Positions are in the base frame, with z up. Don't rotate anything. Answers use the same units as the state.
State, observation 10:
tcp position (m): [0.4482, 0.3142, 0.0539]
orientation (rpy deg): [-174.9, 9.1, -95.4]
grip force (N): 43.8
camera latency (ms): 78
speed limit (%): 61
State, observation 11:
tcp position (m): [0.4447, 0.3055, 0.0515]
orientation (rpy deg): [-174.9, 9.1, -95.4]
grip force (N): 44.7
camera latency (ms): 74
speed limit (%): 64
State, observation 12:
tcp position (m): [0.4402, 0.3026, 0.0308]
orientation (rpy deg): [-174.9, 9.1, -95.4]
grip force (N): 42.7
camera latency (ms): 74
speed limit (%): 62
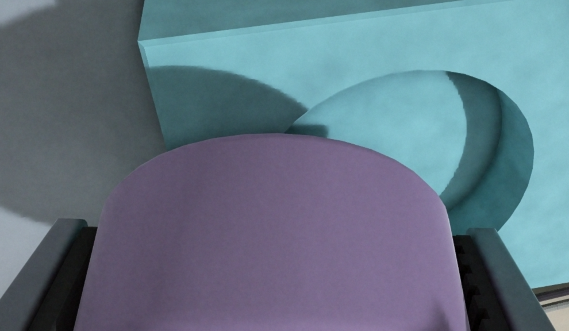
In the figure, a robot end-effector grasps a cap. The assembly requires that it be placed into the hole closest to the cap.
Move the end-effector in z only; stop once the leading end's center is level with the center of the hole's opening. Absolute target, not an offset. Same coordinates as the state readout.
[0.4402, 0.3026, 0.0186]
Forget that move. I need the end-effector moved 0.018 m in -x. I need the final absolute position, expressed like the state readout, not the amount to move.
[0.4222, 0.3026, 0.0308]
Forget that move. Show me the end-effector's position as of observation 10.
[0.4482, 0.3142, 0.0539]
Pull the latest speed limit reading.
62%
